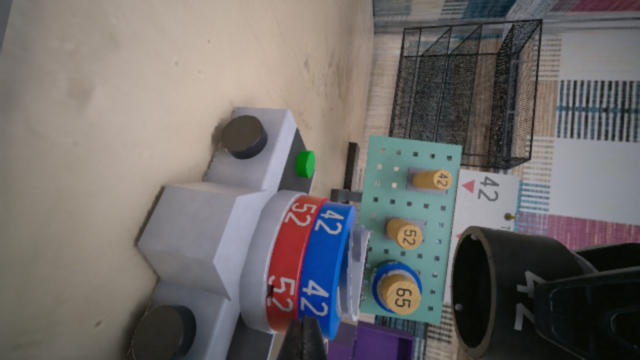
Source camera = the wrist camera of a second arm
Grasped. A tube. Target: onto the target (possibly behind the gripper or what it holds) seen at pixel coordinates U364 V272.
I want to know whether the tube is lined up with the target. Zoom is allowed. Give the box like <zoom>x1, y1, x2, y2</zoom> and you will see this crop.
<zoom>310, 50, 620, 360</zoom>
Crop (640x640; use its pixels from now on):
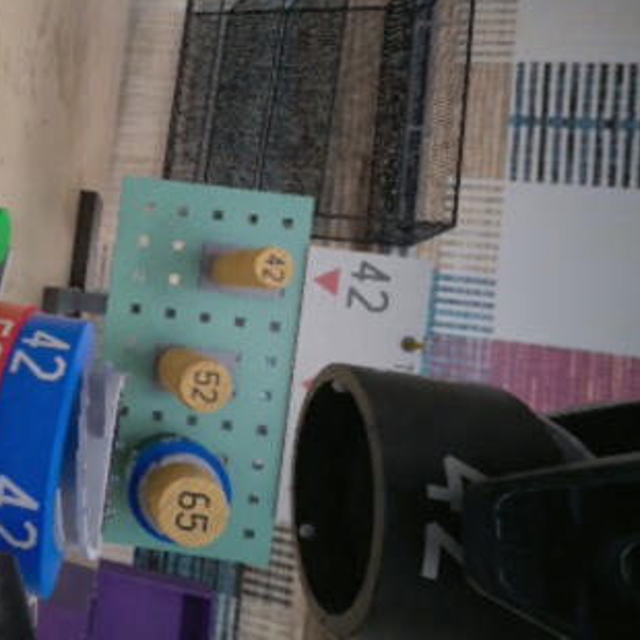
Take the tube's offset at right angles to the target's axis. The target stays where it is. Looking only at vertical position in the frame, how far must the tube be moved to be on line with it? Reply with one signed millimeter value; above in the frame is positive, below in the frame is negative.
-2.8 mm
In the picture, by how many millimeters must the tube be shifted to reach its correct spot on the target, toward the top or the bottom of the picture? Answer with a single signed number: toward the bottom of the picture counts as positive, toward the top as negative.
+2.8 mm
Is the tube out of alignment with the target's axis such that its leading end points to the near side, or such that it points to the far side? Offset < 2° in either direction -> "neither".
neither
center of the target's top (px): (112, 458)
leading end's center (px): (325, 488)
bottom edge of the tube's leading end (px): (323, 632)
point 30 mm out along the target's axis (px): (254, 488)
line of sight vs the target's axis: 88.1°
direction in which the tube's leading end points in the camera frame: [-0.97, -0.12, 0.23]
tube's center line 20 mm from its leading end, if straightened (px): (442, 512)
